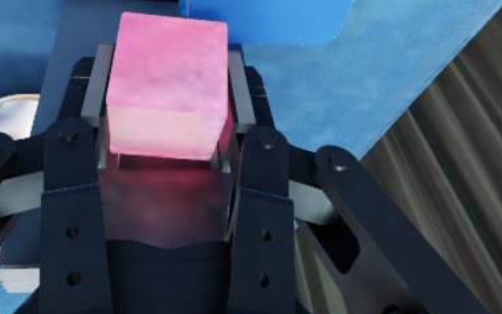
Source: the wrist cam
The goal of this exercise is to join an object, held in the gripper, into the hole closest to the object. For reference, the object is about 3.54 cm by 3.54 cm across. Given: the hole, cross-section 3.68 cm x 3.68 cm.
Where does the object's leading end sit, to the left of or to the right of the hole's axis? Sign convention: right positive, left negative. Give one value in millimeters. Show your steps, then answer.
Leading end at (164, 112), hole at (168, 126)
Gap along the axis ≈ 8.5 mm
Pushed straight in, it lands at (162, 125)
Its miss has a component of 5.6 px left
Scale that way ≈ 2.58 px/mm
Offset = 5.6 / 2.58 = 2.2 mm
=> -2.2
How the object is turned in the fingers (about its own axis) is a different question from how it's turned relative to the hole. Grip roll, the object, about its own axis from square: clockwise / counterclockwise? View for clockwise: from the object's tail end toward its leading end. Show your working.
Across its leading end, its midline runs from (117, 107) to (211, 116)
Square in the fingers, that would run from (116, 109) to (211, 114)
So it's rolled about 3° clockwise
=> Clockwise
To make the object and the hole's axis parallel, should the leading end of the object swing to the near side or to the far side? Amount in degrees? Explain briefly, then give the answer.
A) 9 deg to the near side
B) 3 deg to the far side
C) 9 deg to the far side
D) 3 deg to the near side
If it were straight, the object would be seen about 36° from end-on
It's seen about 27° from end-on
Its tail end leans 36 - 27 = 9° to the near side, so its leading end points to the far side
=> A
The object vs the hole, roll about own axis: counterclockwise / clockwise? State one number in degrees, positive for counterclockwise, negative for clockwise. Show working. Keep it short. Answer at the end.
Across its leading end, its midline runs from (117, 107) to (211, 116)
Matched to the hole, that would run from (116, 110) to (211, 113)
So it's rolled about 4° clockwise
=> -4
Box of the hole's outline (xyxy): [116, 87, 219, 170]
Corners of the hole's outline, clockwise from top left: (123, 87), (211, 90), (219, 170), (116, 169)
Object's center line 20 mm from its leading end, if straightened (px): (168, 77)
